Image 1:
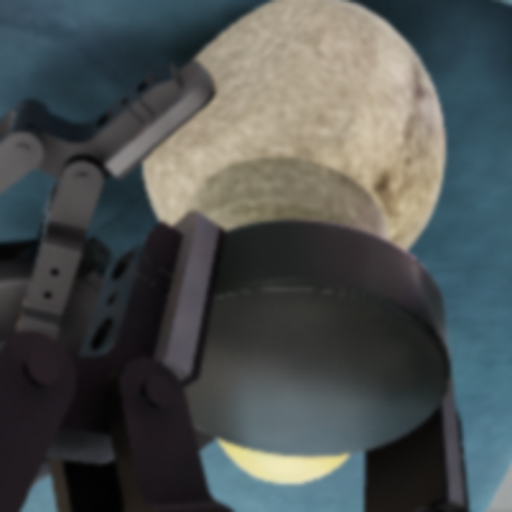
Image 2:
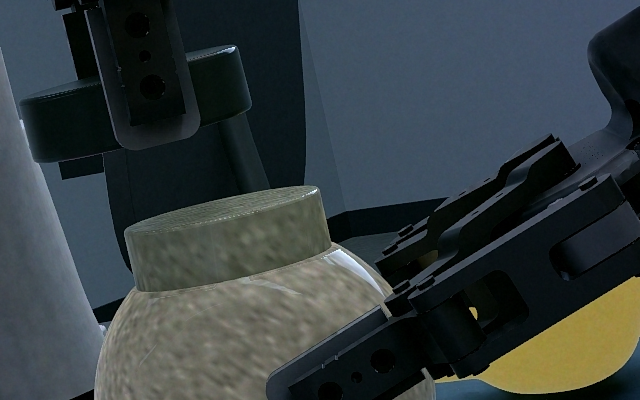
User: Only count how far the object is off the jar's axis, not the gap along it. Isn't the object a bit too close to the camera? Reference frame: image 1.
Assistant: Yes
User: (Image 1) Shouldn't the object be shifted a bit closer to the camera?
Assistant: No
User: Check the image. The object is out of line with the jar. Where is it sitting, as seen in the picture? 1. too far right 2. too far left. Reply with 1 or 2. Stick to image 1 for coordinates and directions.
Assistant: 1
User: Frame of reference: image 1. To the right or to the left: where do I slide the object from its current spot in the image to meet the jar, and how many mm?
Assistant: To the left, 7 mm
